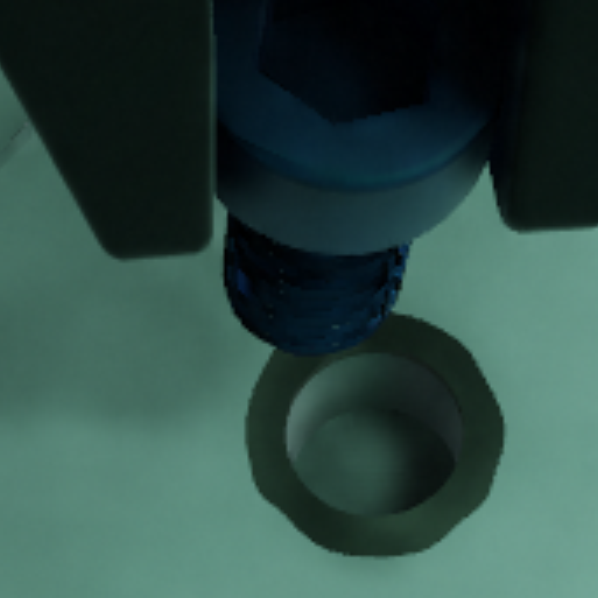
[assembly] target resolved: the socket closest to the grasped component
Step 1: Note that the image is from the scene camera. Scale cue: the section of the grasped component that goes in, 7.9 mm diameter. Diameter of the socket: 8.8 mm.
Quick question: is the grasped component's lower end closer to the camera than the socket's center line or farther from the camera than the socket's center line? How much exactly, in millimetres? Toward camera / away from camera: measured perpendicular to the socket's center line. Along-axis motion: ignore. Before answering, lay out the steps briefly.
Bottom at (311, 276), socket at (374, 431)
Gap along the axis ≈ 18.7 mm
Pushed straight in, it lands at (318, 404)
Its miss has a component of 28.9 px farther from the camera
Scale that way ≈ 19.17 px/mm
Offset = 28.9 / 19.17 = 1.5 mm
=> 1.5 mm farther
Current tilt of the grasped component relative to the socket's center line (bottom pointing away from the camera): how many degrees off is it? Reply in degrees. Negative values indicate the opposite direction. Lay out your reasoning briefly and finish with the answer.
If it were straight, the grasped component would be seen about 20° from end-on
It's seen about 19° from end-on
Its top leans 20 - 19 = 1° closer to the camera, so its bottom points farther from the camera
=> 1
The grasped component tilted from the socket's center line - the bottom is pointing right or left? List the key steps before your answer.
Bottom at (311, 276)
20 mm back along its center line: (338, 112)
If it were straight, that would be at (301, 105)
The difference has a component of 36.7 px right
At about 25.27 px/mm, that's 36.7 / 25.27 = 1.5 mm
Its top leans asin(1.5 / 20) = 4° that way, so its bottom points left
=> left
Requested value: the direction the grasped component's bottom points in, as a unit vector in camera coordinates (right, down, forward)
[-0.18, 0.30, 0.93]
